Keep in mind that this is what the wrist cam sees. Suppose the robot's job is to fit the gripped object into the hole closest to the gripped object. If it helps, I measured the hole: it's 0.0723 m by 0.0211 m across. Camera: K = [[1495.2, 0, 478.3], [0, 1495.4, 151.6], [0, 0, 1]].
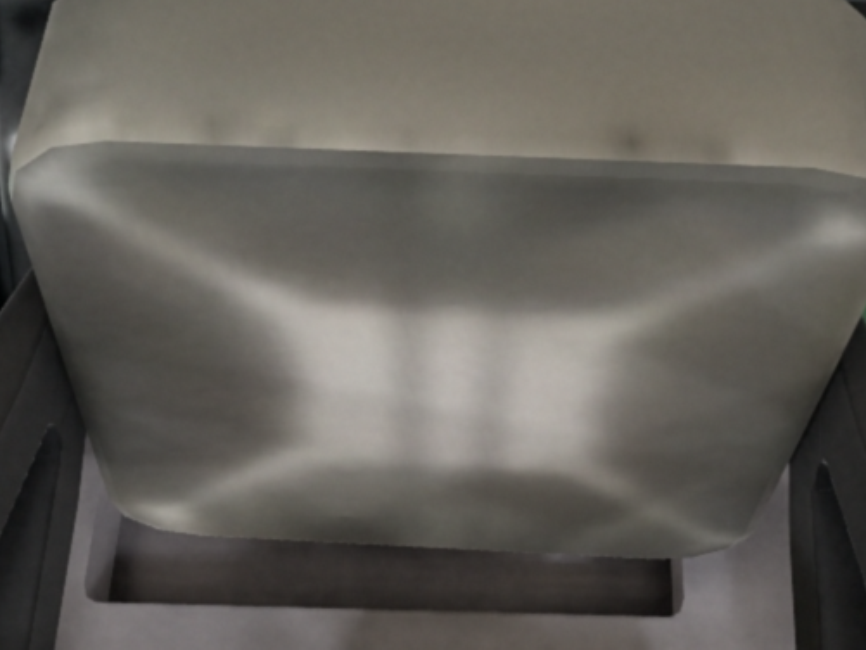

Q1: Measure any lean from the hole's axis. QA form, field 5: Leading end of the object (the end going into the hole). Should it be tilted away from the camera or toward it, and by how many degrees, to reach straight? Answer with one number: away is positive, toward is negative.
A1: 4°
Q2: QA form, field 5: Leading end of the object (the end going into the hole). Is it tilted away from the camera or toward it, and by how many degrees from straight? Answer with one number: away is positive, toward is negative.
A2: -4°
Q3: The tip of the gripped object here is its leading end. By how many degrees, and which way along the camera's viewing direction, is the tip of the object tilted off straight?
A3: 4° toward the camera
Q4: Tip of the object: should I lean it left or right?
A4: Right.
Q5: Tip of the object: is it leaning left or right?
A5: Left.
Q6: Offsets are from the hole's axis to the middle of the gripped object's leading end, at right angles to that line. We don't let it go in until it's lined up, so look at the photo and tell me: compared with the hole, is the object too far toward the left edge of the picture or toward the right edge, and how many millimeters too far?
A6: Toward the right edge, 6.3 mm
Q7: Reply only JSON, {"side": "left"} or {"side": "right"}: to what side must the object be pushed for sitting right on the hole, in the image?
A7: {"side": "left"}
